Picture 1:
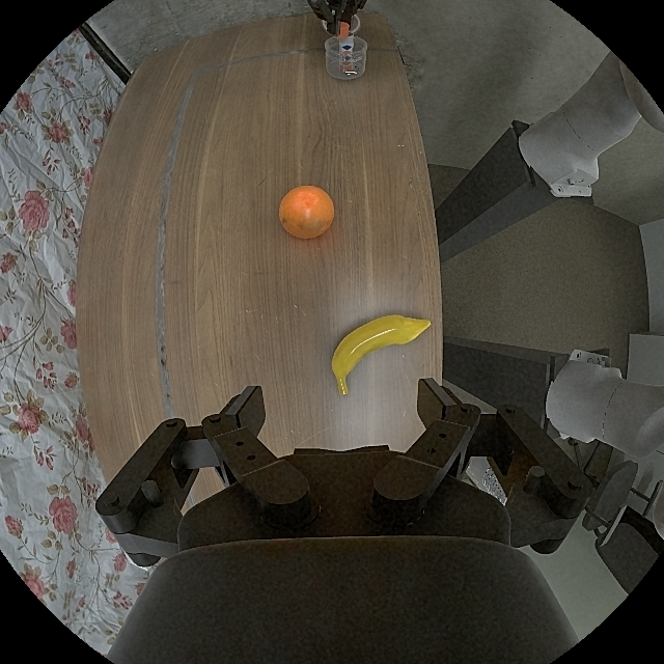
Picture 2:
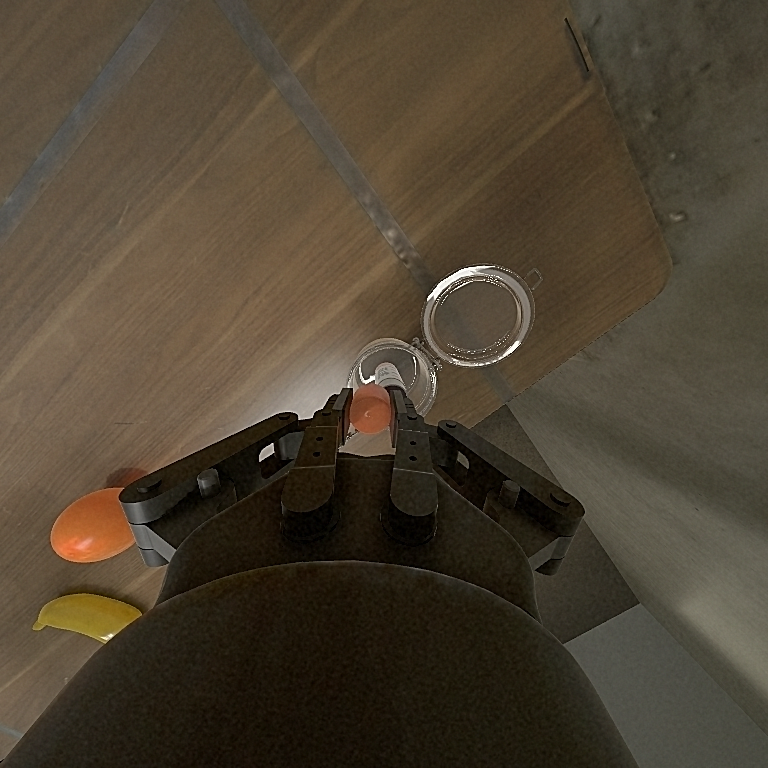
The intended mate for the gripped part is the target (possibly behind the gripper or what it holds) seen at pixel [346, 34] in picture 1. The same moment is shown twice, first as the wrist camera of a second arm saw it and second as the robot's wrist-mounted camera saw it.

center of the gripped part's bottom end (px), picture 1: [340, 34]
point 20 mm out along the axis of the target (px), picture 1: [346, 26]
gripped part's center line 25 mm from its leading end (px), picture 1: [341, 24]
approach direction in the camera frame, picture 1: [0.02, -0.04, 1.00]
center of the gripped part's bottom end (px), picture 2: [371, 400]
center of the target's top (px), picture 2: [392, 400]
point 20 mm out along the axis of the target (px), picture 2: [394, 409]
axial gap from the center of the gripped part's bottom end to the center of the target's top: 5.3 mm
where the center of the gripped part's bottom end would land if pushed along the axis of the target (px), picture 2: [371, 398]
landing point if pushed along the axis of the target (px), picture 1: [340, 36]

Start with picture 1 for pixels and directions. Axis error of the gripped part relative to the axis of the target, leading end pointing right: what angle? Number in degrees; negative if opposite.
-2.6

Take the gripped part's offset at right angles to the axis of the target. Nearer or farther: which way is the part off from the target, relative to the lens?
Nearer

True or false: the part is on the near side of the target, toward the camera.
True

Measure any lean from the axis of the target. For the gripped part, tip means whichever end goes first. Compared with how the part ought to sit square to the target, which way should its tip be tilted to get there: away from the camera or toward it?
Toward it

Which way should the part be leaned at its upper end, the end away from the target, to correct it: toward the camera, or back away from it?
Back away from it

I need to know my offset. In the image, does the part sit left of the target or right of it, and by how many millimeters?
Left of it, 10.2 mm

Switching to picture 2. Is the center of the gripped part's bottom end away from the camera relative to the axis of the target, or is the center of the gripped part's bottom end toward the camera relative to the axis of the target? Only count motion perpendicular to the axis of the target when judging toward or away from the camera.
toward

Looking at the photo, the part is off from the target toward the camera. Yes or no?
Yes
